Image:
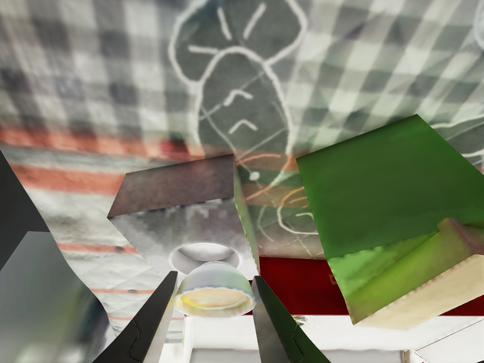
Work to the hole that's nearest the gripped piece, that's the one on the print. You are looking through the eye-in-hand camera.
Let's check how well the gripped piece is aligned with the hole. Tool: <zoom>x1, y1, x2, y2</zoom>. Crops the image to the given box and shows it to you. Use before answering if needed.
<zoom>130, 190, 300, 360</zoom>
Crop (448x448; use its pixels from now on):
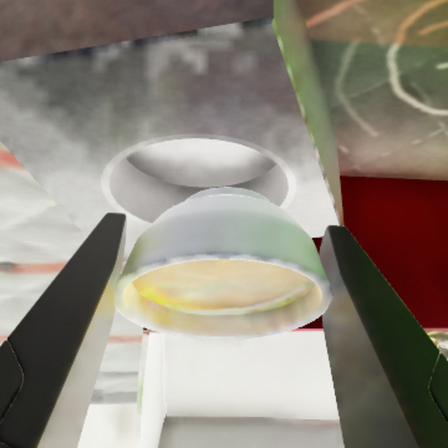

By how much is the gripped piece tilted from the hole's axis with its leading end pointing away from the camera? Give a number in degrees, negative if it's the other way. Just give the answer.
-1

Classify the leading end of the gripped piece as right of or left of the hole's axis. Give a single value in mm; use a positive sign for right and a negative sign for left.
6.1

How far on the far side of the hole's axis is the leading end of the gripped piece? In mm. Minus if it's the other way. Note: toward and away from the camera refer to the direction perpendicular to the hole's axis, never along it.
-2.3

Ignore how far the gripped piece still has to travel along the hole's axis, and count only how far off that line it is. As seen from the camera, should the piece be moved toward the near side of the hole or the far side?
far

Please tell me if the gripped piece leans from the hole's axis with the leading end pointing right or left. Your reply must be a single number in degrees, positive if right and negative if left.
0

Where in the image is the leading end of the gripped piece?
(227, 209)

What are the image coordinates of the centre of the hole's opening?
(199, 189)

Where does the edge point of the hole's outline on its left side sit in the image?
(109, 186)

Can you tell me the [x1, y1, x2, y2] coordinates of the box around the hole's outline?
[109, 138, 288, 231]

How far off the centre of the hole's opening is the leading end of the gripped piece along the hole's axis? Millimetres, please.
5.7 mm

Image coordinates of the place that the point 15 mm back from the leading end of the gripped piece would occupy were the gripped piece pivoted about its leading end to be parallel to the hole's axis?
(224, 281)

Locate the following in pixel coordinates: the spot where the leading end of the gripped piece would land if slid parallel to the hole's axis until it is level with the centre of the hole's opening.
(228, 184)
